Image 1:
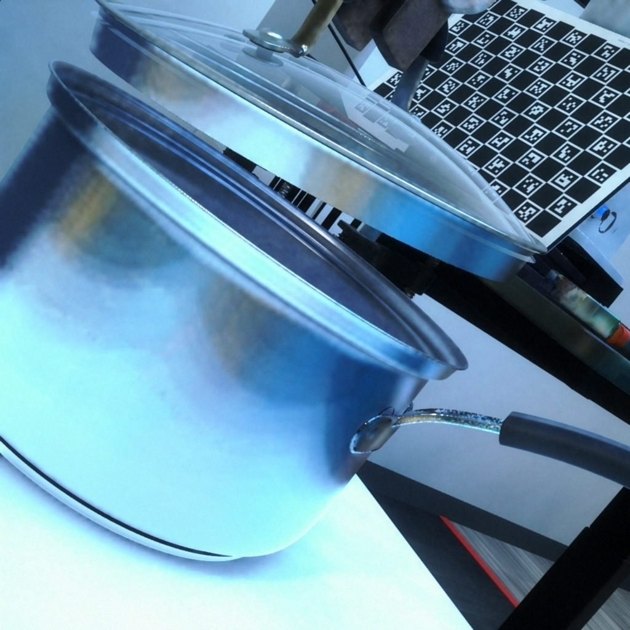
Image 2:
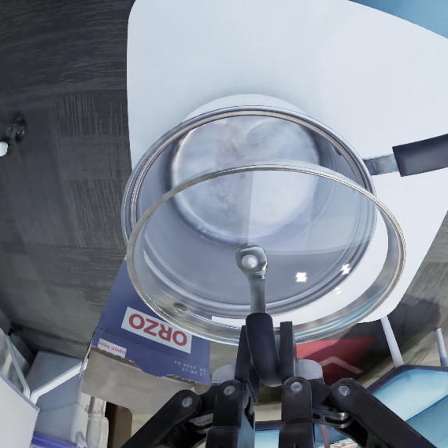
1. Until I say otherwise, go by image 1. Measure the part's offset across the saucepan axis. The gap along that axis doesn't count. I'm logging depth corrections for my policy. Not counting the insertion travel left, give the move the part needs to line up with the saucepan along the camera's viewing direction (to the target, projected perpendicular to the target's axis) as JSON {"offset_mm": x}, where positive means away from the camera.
{"offset_mm": 11.8}
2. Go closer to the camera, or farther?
Farther.
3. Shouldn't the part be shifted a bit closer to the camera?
No
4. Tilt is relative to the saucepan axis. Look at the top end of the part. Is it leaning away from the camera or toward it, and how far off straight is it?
Toward the camera, 3 degrees
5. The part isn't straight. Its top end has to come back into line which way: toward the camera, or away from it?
away
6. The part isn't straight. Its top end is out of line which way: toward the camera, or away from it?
toward
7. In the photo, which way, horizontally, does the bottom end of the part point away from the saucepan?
Right
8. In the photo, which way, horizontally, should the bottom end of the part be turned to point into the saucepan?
Left
